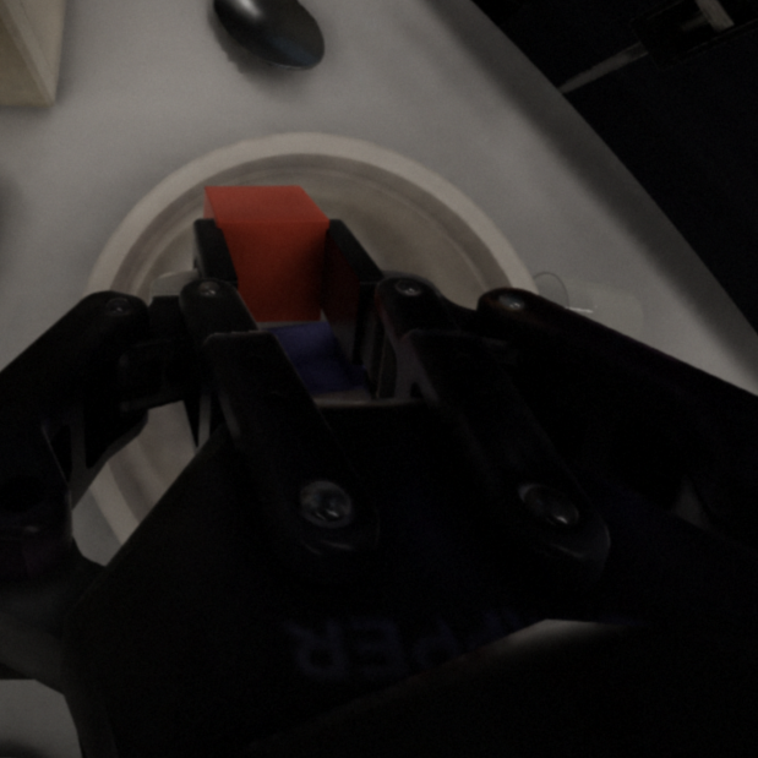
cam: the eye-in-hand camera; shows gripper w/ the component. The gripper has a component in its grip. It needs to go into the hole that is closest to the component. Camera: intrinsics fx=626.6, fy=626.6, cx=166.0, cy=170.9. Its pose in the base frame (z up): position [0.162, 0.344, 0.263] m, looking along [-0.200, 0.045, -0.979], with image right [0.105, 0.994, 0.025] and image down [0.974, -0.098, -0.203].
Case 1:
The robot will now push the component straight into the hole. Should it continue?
No. Tilt the component's tail end 4.3° to the left and 4.2° nearer to the camera, pivoting on its leading end. Move the component 13 mm to the right. Then push it straight in.
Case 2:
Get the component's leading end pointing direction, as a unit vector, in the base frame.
[0.88, -0.09, -0.46]
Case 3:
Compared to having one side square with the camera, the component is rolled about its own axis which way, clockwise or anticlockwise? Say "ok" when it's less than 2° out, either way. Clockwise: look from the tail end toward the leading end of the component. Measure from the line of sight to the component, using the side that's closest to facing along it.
Anticlockwise
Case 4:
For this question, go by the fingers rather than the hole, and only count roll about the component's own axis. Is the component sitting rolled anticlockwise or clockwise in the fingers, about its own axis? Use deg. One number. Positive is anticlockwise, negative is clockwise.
1.1
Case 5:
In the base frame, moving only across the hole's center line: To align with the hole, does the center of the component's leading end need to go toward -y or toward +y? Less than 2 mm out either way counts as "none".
+y
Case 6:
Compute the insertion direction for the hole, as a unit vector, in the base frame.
[0.86, 0.00, -0.51]
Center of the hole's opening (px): (303, 356)
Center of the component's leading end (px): (256, 297)
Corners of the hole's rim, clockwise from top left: (243, 333), (336, 323), (373, 384), (265, 396)
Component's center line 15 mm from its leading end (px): (259, 249)
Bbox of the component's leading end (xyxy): [201, 274, 321, 323]
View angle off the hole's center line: 54.4°
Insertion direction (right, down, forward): [0.08, 0.94, 0.32]
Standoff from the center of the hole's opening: 20 mm
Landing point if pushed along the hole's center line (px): (258, 354)
